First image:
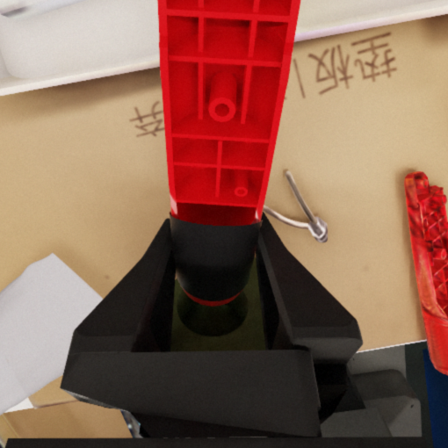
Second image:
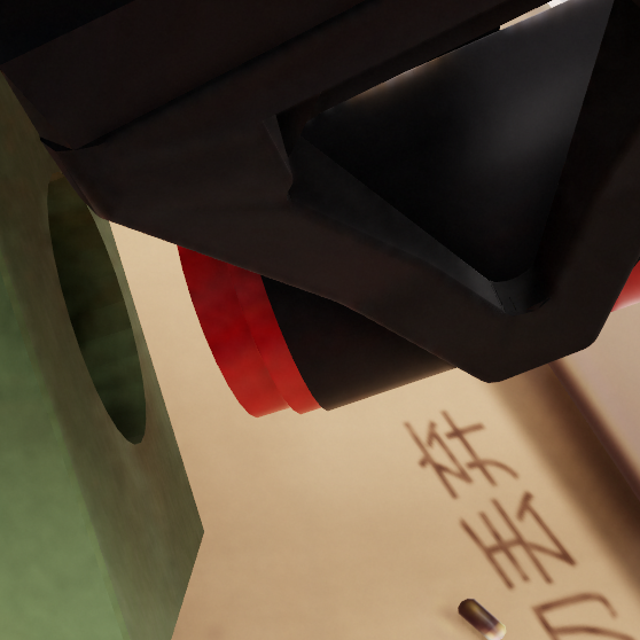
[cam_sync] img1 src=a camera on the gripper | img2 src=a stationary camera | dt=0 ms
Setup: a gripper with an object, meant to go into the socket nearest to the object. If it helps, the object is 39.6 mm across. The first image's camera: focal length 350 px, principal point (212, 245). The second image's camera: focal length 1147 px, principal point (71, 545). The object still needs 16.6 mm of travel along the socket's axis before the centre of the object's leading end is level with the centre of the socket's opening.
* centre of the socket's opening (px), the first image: (212, 304)
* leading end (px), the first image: (212, 277)
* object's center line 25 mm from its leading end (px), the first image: (214, 250)
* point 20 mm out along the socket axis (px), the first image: (212, 283)
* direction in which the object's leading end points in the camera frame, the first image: [-0.03, 0.59, 0.80]
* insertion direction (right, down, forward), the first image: [-0.01, 0.68, 0.73]
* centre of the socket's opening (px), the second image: (100, 310)
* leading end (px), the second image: (221, 304)
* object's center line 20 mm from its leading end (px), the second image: (354, 253)
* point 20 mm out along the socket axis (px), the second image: (233, 268)
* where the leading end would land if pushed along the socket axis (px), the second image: (115, 337)
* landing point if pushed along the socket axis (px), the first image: (212, 295)

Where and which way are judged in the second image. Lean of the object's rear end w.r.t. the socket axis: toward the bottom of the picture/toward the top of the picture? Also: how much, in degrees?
up, 4°

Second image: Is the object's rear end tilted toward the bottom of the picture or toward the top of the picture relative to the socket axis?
up

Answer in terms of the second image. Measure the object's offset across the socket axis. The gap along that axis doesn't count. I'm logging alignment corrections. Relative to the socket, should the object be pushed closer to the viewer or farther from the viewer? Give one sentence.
It should be pushed closer to the viewer.

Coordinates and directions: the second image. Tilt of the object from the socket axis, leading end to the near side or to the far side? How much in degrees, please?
far side, 6°

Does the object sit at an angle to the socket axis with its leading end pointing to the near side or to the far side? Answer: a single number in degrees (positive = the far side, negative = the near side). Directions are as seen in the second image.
6

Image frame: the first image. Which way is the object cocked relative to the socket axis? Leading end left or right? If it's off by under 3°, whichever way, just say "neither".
neither
